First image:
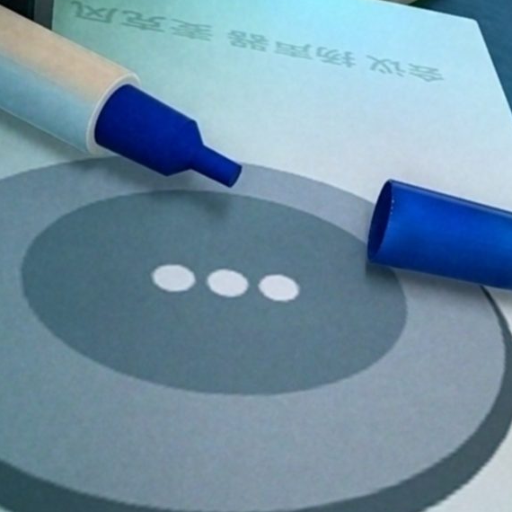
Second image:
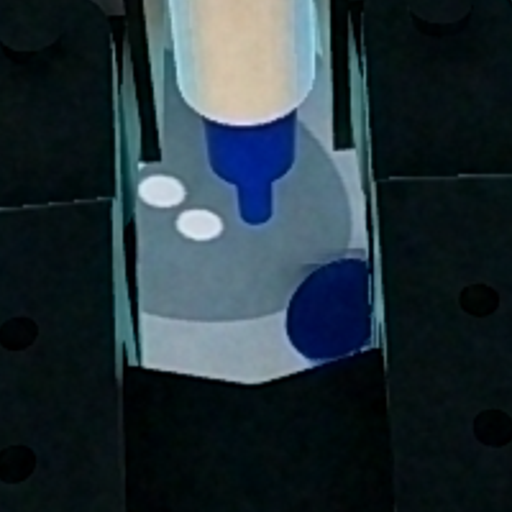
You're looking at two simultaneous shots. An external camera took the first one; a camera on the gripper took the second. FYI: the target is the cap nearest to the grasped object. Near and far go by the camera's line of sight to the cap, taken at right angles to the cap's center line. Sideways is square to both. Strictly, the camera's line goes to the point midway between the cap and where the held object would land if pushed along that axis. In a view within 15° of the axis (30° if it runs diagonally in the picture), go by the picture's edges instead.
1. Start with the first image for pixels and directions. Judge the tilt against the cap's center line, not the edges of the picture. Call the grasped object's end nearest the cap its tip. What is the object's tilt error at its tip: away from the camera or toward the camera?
The tip is off by 18° toward the camera.

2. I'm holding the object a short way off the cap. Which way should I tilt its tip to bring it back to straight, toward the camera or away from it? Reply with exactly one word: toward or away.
away

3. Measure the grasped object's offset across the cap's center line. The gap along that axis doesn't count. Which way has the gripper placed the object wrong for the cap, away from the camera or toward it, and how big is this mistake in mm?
Toward the camera, 1.3 mm.

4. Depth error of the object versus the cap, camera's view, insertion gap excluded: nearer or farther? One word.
nearer

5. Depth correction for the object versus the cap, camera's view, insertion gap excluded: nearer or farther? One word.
farther

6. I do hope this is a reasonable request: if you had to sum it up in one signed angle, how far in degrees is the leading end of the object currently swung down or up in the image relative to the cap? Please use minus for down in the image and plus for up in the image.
-13°

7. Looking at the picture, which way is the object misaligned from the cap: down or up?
Up
